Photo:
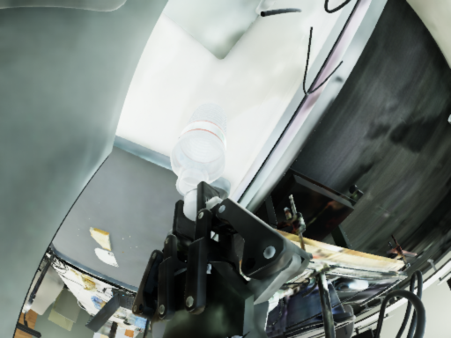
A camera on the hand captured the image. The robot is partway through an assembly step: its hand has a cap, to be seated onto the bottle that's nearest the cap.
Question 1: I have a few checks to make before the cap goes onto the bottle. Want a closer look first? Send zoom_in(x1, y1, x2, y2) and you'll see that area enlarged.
zoom_in(140, 140, 240, 240)
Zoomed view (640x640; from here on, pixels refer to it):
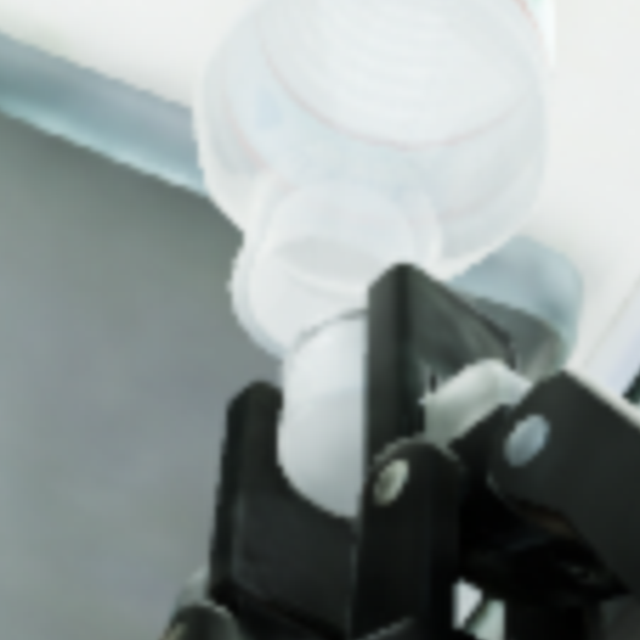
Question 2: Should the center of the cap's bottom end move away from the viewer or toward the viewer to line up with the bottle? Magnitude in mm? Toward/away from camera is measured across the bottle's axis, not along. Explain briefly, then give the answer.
Leading end at (379, 379), bottle at (325, 301)
Gap along the axis ≈ 3.8 mm
Pushed straight on, it lands at (382, 361)
Its miss has a component of 45.6 px away from the viewer
Scale that way ≈ 5.33 px/mm
Offset = 45.6 / 5.33 = 8.6 mm
Answer: toward, 8.6 mm
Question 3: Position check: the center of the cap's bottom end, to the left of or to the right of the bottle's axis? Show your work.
Leading end at (379, 379), bottle at (325, 301)
Gap along the axis ≈ 3.8 mm
Pushed straight on, it lands at (382, 361)
Its miss has a component of 68.6 px to the right
Scale that way ≈ 7.12 px/mm
Offset = 68.6 / 7.12 = 9.6 mm
Answer: right
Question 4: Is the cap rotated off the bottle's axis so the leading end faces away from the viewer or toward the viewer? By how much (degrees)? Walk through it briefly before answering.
If it were straight, the cap would be seen about 43° from end-on
It's seen about 40° from end-on
Its back end leans 43 - 40 = 3° toward the viewer, so its leading end points away from the viewer
Answer: away, 3 degrees
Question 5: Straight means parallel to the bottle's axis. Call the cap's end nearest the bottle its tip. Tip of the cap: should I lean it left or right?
Right.
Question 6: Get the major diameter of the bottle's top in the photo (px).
160 px
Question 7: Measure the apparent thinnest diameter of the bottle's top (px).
121 px
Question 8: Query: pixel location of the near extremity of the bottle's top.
(338, 239)
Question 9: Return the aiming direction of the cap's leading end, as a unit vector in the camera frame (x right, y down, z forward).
[-0.06, -0.52, 0.85]
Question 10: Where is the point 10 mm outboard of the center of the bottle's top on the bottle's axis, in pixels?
(313, 348)
